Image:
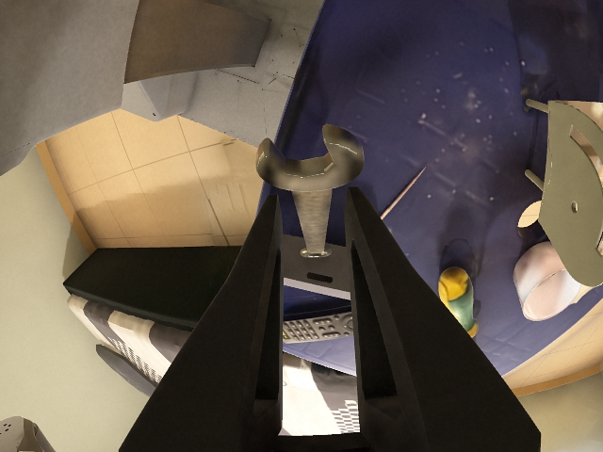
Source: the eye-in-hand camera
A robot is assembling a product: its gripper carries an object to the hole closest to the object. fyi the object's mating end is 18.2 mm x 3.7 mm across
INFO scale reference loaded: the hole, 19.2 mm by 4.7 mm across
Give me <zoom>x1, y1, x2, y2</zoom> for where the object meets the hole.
<zoom>260, 180, 400, 320</zoom>
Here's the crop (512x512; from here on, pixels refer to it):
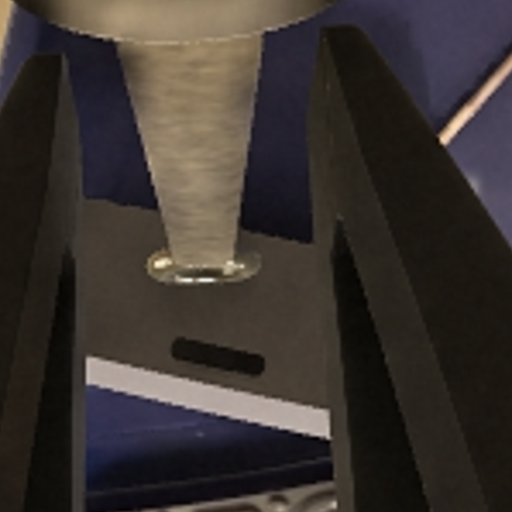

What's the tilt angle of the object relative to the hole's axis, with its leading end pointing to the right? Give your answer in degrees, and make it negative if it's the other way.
0

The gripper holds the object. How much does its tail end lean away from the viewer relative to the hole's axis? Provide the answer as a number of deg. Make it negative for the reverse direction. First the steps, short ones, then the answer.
If it were straight, the object would be seen about 23° from end-on
It's seen about 9° from end-on
Its tail end leans 23 - 9 = 14° toward the viewer, so its leading end points away from the viewer
So: -14

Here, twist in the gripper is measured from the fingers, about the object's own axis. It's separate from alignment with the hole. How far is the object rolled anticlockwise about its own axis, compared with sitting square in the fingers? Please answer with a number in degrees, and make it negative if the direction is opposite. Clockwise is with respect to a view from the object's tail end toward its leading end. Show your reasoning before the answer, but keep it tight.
Across its leading end, its midline runs from [175, 275] to [233, 272]
Square in the fingers, that would run from [175, 275] to [233, 272]
So it's rolled about 0°
So: 0

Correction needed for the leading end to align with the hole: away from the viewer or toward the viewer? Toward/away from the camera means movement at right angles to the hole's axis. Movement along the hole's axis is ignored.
Toward

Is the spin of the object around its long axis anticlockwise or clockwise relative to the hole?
Anticlockwise

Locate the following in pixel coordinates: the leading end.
[204, 274]

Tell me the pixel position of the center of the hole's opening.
[217, 356]

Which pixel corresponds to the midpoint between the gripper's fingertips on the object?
[191, 83]

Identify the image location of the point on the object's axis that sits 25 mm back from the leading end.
[202, 245]

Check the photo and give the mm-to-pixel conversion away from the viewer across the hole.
4.8

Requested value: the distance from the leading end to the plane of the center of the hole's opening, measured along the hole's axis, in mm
30.2

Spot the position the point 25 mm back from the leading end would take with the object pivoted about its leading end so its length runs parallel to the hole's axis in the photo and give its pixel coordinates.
[201, 206]

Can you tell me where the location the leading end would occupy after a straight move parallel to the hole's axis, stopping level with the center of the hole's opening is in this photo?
[206, 334]
